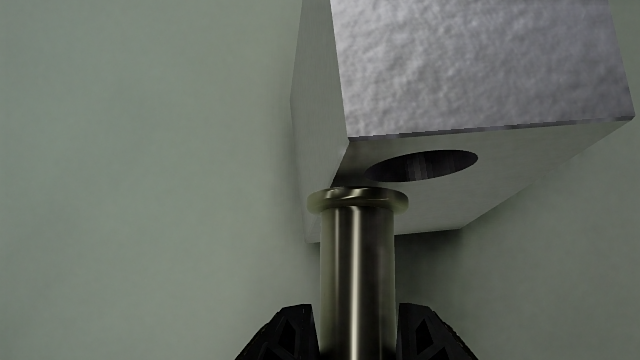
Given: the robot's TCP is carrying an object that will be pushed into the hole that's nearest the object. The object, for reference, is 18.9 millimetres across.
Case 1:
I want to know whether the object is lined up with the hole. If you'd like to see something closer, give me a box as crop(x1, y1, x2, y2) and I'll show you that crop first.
crop(200, 20, 540, 360)
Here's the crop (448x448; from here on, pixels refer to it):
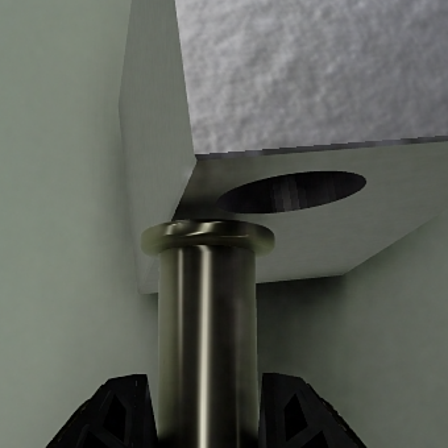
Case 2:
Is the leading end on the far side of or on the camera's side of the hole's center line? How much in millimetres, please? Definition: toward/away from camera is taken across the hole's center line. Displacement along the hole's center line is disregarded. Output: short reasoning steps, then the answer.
Leading end at (206, 233), hole at (290, 194)
Gap along the axis ≈ 2.3 mm
Pushed straight in, it lands at (204, 217)
Its miss has a component of 11.7 px away from the camera
Scale that way ≈ 1.75 px/mm
Offset = 11.7 / 1.75 = 6.7 mm
Answer: 6.7 mm to the far side
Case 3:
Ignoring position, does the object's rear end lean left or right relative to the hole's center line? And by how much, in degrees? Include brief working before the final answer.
Leading end at (206, 233)
20 mm back along its center line: (207, 378)
If it were straight, that would be at (225, 377)
The difference has a component of 17.4 px left
At about 7.42 px/mm, that's 17.4 / 7.42 = 2.3 mm
Its rear end leans asin(2.3 / 20) = 7° that way, so its leading end points right
Answer: 7° left
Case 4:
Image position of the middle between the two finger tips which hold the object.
(206, 429)
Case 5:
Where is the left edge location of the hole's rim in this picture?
(216, 204)
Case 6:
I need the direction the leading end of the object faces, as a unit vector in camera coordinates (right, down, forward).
[0.01, -0.97, 0.25]
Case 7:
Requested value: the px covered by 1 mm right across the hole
7.6
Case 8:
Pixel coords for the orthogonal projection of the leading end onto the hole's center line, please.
(293, 210)
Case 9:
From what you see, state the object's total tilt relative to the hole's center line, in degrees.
7
